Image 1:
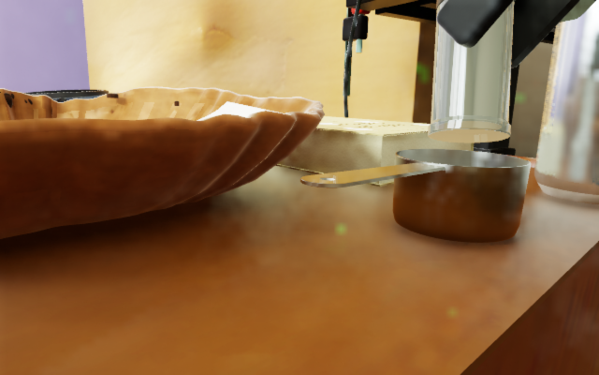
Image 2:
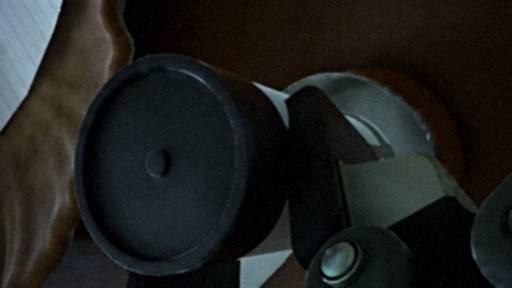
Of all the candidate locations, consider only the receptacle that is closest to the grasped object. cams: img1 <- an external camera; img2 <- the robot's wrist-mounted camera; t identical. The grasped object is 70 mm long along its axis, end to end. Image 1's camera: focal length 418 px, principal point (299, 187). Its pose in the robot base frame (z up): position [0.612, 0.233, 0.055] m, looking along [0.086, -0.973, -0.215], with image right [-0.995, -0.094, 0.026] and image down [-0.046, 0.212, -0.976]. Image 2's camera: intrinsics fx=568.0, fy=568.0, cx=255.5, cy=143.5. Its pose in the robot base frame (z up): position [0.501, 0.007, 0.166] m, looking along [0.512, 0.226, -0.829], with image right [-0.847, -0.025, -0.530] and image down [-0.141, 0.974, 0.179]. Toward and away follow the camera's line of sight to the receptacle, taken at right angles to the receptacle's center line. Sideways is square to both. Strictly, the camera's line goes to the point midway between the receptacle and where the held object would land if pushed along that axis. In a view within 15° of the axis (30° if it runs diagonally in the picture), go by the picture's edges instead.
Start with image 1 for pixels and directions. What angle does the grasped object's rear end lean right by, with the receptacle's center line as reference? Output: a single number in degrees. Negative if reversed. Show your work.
Leading end at (467, 136)
30 mm back along its center line: (471, 68)
If it were straight, that would be at (475, 64)
The difference has a component of 4.1 px left
At about 2.54 px/mm, that's 4.1 / 2.54 = 1.6 mm
Its rear end leans asin(1.6 / 30) = 3° that way, so its leading end points right
=> -3
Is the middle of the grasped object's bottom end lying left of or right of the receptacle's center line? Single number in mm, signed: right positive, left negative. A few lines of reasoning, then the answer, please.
Leading end at (467, 136), receptacle at (459, 156)
Gap along the axis ≈ 8.7 mm
Pushed straight in, it lands at (465, 156)
Its miss has a component of 5.9 px right
Scale that way ≈ 2.47 px/mm
Offset = 5.9 / 2.47 = 2.4 mm
=> 2.4
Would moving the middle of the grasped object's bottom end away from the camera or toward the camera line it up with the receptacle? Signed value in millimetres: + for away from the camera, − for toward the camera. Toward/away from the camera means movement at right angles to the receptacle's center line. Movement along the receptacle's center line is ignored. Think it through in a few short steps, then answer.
Image 1: leading end at (467, 136), receptacle at (459, 156)
Image 2: leading end at (333, 177), receptacle at (336, 175)
Let g be the gap along the axis, d the offset away from image 1's camera, and s the offset to the right in image 1
s ≈ 2.4 mm
In image 1 it looks 8.9 mm out along the axis: 0.99 g + 0.12 d = 8.9
In image 2 it looks 0.9 mm out along the axis: 0.47 g - 0.7 d - 0.54 s = 0.9
Solving: g = 8.7 mm, d = 2.7 mm
=> -2.7
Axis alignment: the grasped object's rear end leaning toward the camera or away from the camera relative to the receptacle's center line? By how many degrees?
away, 15°
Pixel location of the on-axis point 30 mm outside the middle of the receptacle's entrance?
(467, 85)
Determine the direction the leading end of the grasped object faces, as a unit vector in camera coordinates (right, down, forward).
[-0.07, 1.00, -0.05]
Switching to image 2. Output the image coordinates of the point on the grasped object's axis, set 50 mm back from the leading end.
(227, 169)
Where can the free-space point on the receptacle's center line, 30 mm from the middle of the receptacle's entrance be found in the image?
(280, 205)
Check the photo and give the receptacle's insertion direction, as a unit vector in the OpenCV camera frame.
[0.53, -0.18, 0.83]
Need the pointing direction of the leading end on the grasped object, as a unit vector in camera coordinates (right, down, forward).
[0.49, 0.08, 0.87]
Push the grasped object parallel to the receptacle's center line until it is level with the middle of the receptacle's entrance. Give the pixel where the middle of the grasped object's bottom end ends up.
(347, 170)
